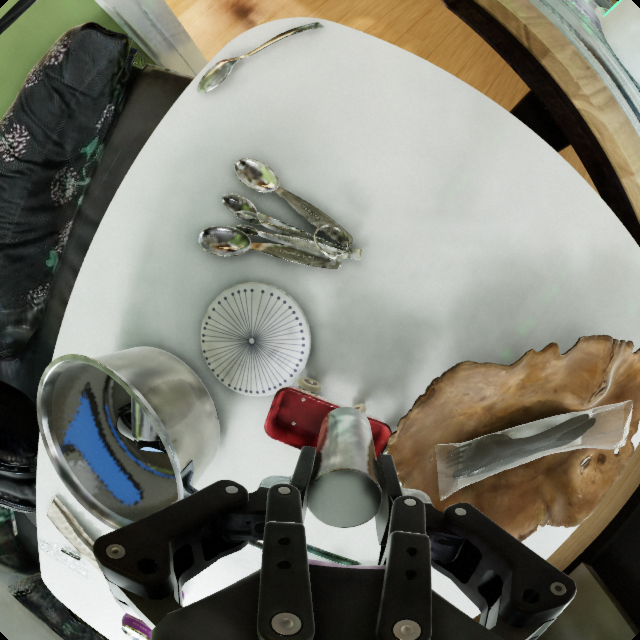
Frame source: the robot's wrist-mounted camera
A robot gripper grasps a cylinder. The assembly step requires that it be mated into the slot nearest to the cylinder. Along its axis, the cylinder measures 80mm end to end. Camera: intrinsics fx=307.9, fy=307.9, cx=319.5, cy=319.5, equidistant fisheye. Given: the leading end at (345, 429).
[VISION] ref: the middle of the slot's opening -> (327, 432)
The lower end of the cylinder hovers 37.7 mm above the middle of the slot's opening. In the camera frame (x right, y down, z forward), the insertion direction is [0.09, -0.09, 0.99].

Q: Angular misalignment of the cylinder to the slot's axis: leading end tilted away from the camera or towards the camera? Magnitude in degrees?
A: Away, 3°
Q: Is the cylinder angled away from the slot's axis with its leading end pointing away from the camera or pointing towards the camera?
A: Away
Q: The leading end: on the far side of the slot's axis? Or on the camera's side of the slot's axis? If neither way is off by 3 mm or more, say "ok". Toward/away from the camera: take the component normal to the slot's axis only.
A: Camera's side
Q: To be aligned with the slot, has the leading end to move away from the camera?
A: Yes
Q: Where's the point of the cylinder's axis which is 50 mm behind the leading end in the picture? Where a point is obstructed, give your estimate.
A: (345, 466)
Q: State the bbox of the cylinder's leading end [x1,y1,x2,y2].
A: [321, 406, 370, 451]
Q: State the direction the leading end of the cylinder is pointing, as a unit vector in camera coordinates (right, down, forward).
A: [0.08, -0.04, 1.00]
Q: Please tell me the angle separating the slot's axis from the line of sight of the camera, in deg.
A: 26°
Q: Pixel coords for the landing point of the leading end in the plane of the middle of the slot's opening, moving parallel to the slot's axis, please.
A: (346, 408)
